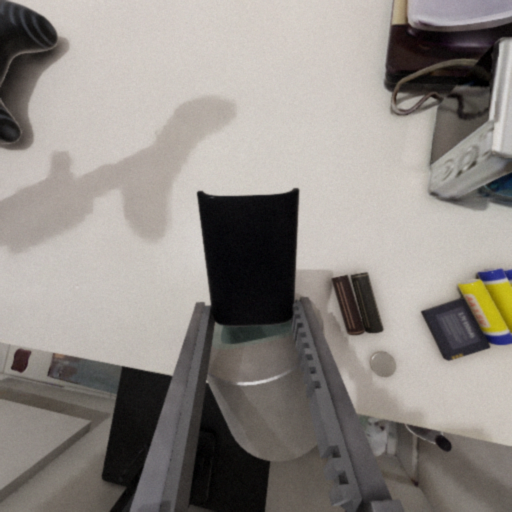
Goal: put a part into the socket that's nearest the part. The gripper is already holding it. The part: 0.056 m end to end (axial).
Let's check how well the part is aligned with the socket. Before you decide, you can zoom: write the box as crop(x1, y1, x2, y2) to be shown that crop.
crop(100, 160, 380, 440)
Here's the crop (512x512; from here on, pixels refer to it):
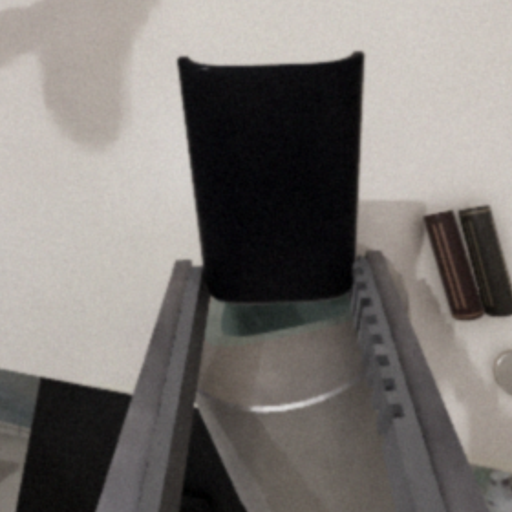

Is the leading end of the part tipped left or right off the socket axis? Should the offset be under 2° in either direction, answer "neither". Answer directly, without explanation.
left

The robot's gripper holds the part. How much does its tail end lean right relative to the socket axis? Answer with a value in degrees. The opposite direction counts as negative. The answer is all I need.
12

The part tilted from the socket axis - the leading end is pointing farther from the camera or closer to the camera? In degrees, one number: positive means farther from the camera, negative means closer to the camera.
2

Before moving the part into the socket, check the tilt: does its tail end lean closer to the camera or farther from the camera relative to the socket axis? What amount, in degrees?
closer, 2°

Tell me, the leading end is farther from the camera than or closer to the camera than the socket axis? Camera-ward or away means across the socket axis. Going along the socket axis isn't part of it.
closer

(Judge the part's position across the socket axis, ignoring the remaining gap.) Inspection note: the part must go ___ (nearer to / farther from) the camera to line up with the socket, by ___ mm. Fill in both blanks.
Farther from, 8.5 mm

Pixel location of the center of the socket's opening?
(288, 298)

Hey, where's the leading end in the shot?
(280, 286)

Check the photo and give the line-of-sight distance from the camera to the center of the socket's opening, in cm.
10.9 cm

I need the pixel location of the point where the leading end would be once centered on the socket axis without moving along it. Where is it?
(278, 267)

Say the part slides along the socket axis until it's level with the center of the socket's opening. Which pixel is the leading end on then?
(290, 320)

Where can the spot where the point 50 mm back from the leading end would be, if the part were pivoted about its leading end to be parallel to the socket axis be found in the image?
(221, 90)

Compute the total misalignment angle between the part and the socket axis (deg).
12°
